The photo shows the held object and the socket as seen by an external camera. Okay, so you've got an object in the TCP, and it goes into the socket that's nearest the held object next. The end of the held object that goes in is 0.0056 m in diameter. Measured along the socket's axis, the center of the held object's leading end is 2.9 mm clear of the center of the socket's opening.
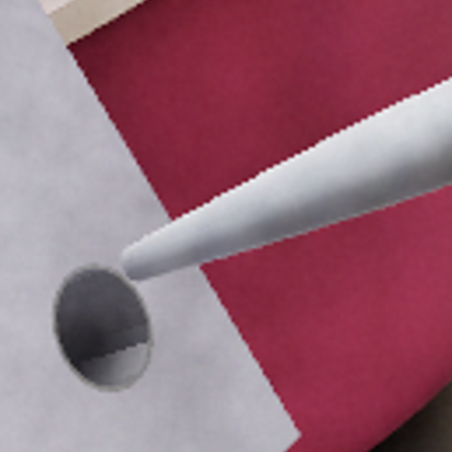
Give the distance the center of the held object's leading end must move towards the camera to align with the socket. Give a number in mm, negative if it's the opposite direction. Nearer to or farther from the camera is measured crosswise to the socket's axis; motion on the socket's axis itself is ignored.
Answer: 1.5

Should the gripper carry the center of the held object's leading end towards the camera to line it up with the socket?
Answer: Yes

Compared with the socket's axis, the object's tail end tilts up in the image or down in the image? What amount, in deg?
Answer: Up, 2.5°

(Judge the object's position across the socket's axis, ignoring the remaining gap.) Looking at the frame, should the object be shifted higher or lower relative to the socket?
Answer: Lower

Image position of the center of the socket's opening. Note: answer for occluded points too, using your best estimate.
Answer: (103, 327)

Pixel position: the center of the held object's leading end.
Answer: (134, 264)

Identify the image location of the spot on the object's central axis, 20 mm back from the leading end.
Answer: (378, 163)

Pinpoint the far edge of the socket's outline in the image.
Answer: (145, 313)

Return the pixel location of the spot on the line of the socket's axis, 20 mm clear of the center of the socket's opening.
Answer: (341, 250)

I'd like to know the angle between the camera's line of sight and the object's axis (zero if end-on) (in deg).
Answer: 46.7°

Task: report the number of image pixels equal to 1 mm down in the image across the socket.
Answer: 15.3

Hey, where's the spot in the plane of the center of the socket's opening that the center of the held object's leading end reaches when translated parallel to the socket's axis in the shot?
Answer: (103, 275)
